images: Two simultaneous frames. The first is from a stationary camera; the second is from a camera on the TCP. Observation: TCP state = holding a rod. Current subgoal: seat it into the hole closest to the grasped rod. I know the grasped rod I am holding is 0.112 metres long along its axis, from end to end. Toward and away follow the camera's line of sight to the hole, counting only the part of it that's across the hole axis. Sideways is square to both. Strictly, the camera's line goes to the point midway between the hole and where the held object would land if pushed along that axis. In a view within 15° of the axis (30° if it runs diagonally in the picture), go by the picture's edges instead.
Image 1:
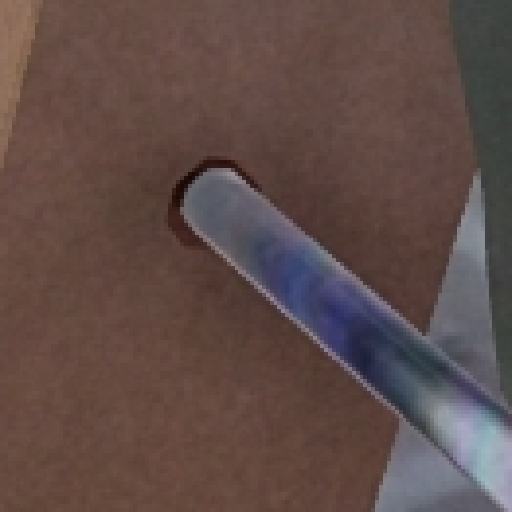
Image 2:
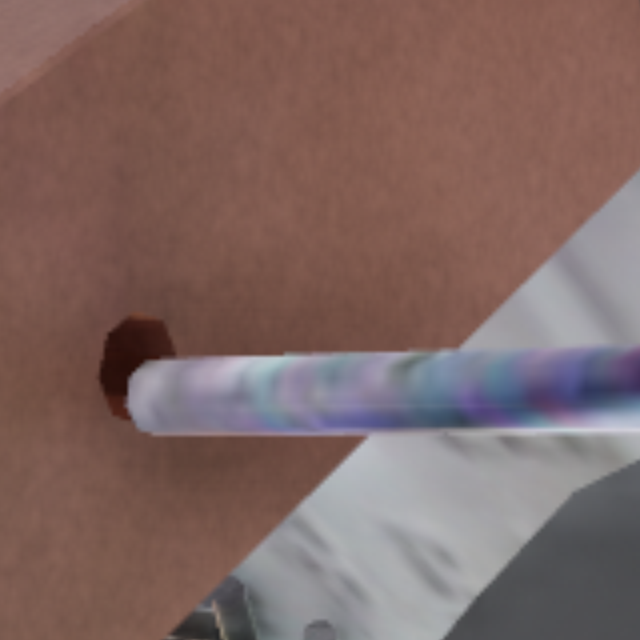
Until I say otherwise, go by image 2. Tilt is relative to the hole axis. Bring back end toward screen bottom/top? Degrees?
Toward screen bottom, 5°

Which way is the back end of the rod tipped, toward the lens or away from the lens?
Toward the lens

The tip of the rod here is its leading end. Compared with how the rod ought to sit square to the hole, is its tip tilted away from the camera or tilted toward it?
Away from the camera

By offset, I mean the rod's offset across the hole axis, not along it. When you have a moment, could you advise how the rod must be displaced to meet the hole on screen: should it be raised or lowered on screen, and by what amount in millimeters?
Raised, 1.8 mm

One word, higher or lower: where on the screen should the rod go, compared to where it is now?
higher
